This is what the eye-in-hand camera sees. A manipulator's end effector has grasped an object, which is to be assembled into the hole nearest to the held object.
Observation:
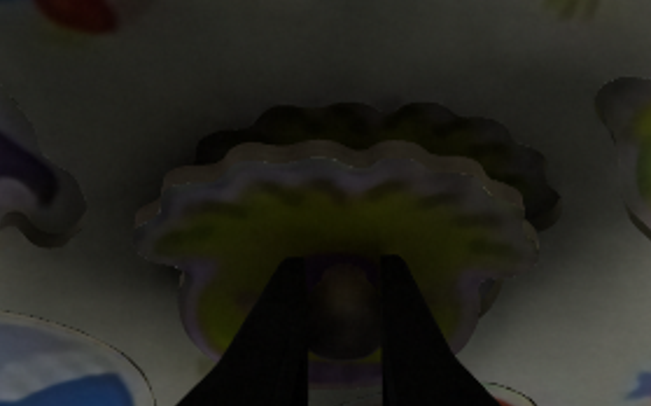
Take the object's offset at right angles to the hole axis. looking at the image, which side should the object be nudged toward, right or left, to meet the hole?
right
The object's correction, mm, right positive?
4.0 mm
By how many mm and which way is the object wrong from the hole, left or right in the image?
4.0 mm left
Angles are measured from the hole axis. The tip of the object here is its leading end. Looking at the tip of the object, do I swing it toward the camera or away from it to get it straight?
Away
